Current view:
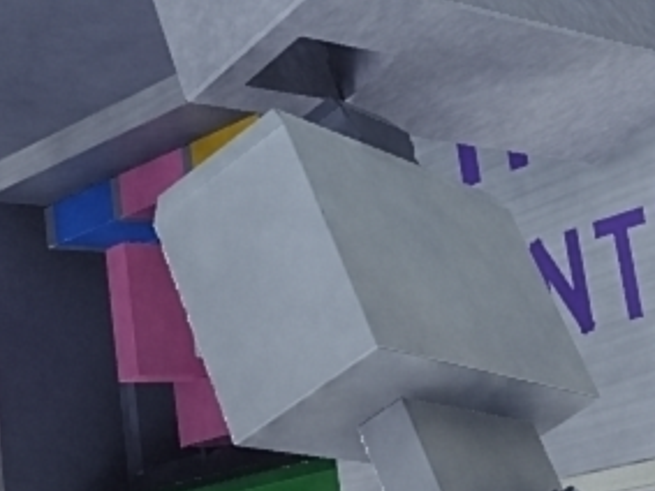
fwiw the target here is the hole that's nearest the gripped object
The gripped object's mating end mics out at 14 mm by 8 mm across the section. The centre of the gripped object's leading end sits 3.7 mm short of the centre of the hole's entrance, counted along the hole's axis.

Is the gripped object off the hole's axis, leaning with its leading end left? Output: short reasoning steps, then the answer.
Leading end at (341, 118)
30 mm back along its center line: (439, 339)
If it were straight, that would be at (426, 350)
The difference has a component of 15.6 px right
At about 9.23 px/mm, that's 15.6 / 9.23 = 1.7 mm
Its rear end leans asin(1.7 / 30) = 3° that way, so its leading end points left
Answer: yes

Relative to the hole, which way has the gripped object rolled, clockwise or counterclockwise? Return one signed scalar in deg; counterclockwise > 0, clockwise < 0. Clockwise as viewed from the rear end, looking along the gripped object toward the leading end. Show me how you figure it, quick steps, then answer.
Across its leading end, its midline runs from (320, 133) to (362, 102)
Matched to the hole, that would run from (324, 134) to (358, 101)
So it's rolled about 11° clockwise
Answer: -11

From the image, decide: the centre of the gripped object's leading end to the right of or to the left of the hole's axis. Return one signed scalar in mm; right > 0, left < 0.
0.1

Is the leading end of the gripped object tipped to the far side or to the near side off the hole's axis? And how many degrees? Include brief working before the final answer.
If it were straight, the gripped object would be seen about 64° from end-on
It's seen about 60° from end-on
Its rear end leans 64 - 60 = 4° to the near side, so its leading end points to the far side
Answer: 4° to the far side

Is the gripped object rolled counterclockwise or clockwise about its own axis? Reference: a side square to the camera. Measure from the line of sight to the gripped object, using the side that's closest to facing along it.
counterclockwise

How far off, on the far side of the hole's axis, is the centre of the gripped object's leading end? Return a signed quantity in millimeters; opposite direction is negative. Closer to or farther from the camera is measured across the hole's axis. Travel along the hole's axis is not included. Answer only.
5.7

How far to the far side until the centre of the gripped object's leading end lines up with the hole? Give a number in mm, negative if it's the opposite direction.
-5.7

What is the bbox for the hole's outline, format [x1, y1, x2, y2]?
[243, 35, 399, 102]

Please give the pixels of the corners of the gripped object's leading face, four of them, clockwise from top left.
(288, 121), (330, 89), (391, 115), (350, 145)

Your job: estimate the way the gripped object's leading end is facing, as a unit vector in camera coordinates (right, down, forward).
[-0.38, -0.80, 0.47]

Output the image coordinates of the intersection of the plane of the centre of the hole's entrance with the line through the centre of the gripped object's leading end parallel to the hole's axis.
(331, 91)
